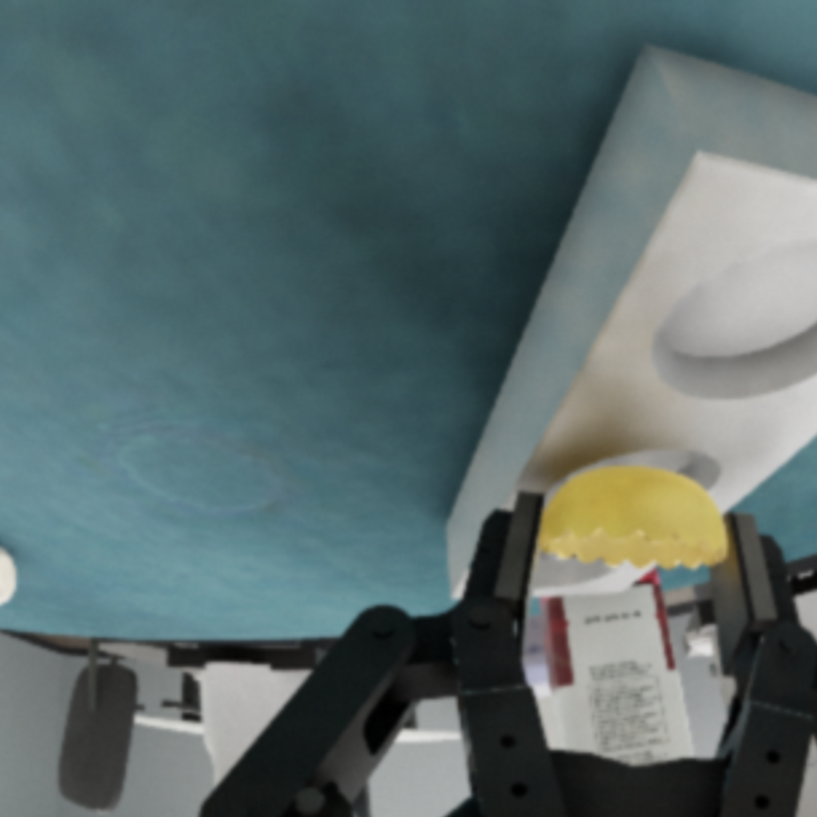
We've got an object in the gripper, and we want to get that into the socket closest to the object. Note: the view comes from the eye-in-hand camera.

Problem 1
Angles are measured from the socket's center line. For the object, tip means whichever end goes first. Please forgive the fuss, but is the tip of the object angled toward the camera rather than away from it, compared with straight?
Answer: Yes

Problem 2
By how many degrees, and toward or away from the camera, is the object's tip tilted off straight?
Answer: 7 degrees, toward the camera.

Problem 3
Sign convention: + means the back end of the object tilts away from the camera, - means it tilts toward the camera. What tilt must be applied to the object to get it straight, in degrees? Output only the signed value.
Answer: -7

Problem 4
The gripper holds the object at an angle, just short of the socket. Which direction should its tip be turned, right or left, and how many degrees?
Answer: Left, 15 degrees

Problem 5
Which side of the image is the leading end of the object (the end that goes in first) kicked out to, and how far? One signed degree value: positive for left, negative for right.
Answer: -15°

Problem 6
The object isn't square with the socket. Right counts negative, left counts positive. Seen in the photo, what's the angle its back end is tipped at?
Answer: 15°

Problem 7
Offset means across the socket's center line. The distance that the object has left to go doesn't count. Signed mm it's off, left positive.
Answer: -1.5 mm

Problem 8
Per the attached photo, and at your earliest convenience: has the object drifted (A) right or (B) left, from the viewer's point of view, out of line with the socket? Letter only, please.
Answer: A

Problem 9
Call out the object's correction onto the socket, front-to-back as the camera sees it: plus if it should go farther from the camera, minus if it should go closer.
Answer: +16.4 mm

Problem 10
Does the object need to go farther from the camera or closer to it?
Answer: Farther from the camera, by 16.4 mm.

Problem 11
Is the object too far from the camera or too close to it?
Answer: Too close to the camera, by 16.4 mm.
